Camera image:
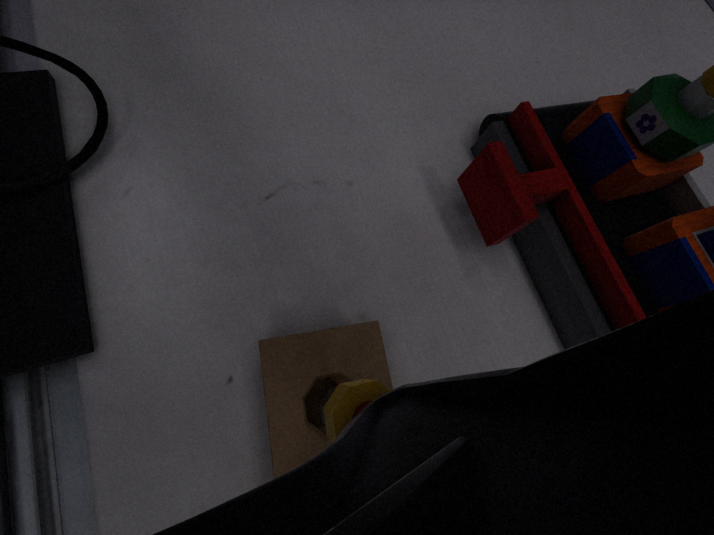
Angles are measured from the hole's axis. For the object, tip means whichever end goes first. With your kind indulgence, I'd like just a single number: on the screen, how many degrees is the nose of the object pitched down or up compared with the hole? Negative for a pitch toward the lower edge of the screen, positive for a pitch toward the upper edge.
+4°
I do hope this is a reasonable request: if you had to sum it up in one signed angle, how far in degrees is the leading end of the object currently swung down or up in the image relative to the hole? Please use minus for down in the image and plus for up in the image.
+4°
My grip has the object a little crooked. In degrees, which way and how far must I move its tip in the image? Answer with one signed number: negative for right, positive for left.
-6°
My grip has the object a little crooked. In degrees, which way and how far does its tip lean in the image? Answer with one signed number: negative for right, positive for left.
6°
